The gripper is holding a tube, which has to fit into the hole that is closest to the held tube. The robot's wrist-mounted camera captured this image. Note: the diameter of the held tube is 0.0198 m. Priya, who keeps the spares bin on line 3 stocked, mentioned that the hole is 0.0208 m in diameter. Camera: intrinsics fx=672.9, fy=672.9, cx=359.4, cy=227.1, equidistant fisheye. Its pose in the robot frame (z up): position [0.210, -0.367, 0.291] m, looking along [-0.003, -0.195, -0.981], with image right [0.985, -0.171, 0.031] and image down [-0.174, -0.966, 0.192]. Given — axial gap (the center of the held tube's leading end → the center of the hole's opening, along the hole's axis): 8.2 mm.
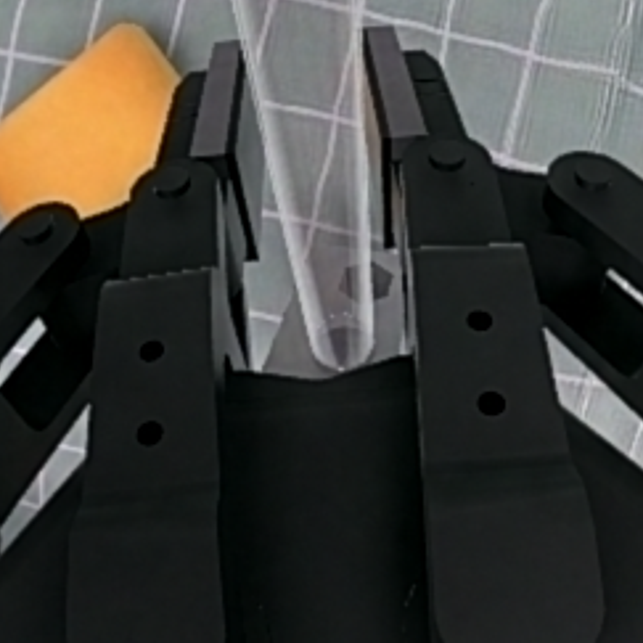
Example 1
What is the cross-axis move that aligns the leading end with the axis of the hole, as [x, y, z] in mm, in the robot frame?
[-0.1, 1.0, -1.4]
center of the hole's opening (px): x=343, y=351

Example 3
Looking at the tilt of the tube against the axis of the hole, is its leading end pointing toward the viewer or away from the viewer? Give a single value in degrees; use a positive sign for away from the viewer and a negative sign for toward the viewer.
13
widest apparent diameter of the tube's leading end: 62 px
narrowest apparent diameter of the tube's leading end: 56 px
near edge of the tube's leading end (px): x=346, y=369

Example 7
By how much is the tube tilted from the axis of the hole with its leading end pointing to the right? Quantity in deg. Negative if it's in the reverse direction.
0
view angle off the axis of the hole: 35 degrees
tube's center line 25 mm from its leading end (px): x=337, y=307

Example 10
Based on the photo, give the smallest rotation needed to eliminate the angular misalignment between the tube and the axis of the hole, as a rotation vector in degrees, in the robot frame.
[-13, 0, 1]

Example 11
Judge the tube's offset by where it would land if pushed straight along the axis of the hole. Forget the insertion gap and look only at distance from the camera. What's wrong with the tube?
Too close to the camera.

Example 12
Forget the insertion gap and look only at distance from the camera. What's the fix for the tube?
Move it away from the camera.
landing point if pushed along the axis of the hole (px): x=344, y=355
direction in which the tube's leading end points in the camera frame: [0.03, 0.54, 0.84]
